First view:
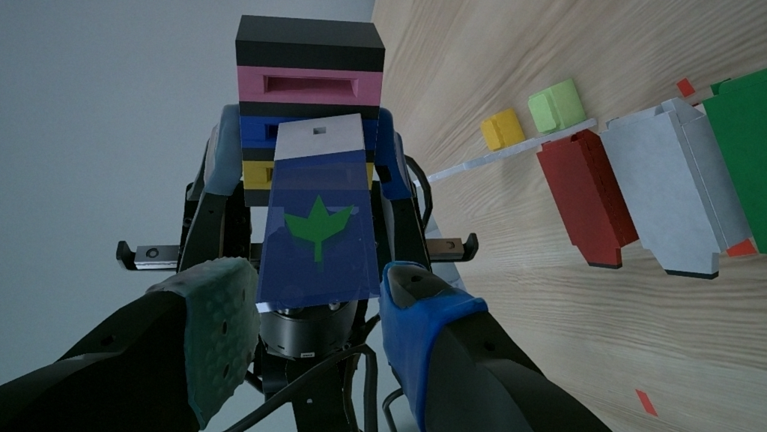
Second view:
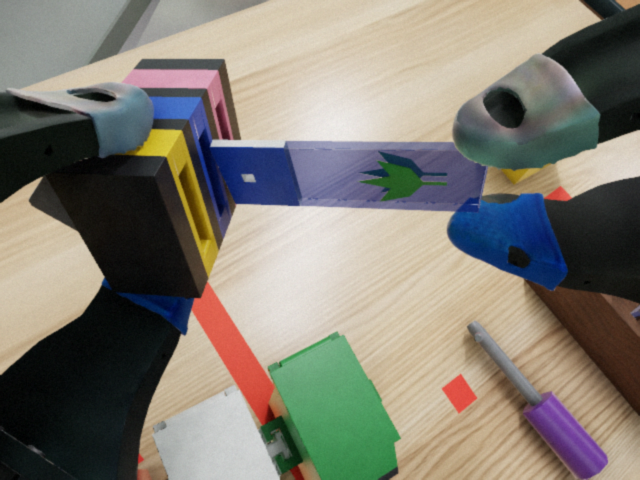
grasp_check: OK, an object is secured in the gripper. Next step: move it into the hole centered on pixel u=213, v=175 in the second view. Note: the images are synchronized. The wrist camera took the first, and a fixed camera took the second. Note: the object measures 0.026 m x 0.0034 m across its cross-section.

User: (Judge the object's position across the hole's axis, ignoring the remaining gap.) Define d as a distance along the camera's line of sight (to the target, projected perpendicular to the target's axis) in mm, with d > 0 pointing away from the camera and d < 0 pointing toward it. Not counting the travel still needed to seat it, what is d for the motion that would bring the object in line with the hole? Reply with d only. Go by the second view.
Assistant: -5.6
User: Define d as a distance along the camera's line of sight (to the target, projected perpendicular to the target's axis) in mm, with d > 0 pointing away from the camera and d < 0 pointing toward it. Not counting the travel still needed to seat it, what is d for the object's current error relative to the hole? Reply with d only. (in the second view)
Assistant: 5.6
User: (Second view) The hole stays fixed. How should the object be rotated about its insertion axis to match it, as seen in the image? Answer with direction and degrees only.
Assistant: clockwise 11 degrees
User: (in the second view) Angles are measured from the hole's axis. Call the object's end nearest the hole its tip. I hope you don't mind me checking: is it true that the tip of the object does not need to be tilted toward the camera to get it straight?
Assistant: No
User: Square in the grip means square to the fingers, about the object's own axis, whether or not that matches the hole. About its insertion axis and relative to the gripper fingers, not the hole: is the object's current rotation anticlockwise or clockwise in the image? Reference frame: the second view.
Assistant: anticlockwise
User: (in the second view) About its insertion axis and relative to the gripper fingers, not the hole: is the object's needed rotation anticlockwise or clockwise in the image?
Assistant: clockwise
